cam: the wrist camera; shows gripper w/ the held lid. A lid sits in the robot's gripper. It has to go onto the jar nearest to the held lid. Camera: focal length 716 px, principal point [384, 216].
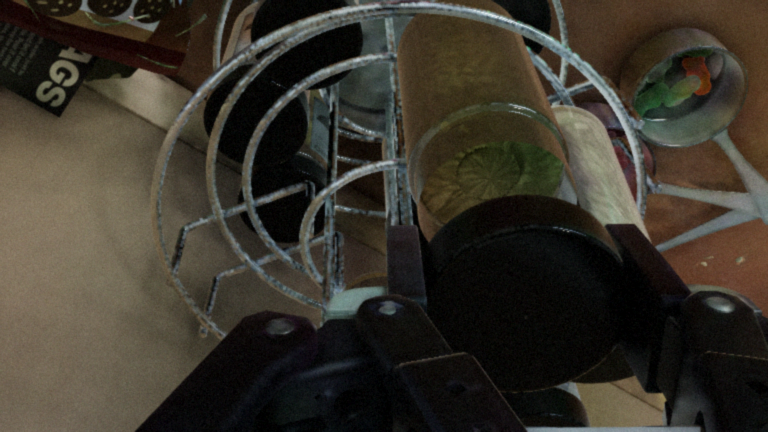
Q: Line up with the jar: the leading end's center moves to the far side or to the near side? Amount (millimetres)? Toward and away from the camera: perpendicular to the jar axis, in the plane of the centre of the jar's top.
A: Near side, 0.4 mm
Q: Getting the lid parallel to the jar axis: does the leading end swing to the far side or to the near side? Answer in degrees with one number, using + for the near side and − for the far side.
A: +7
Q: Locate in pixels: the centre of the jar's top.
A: [489, 178]
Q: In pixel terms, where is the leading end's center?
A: [516, 281]
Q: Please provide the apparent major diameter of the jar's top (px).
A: 143 px
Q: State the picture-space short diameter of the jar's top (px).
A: 113 px
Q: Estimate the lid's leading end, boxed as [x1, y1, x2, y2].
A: [415, 193, 618, 356]
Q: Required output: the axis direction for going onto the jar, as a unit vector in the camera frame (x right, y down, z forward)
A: [-0.03, -0.62, 0.79]
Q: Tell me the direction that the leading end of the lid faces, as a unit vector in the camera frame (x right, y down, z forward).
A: [0.00, -0.53, 0.85]
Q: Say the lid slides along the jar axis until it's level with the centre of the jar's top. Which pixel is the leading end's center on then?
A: [490, 179]
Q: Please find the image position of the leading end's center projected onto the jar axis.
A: [515, 279]
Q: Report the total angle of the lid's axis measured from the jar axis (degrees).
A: 7°
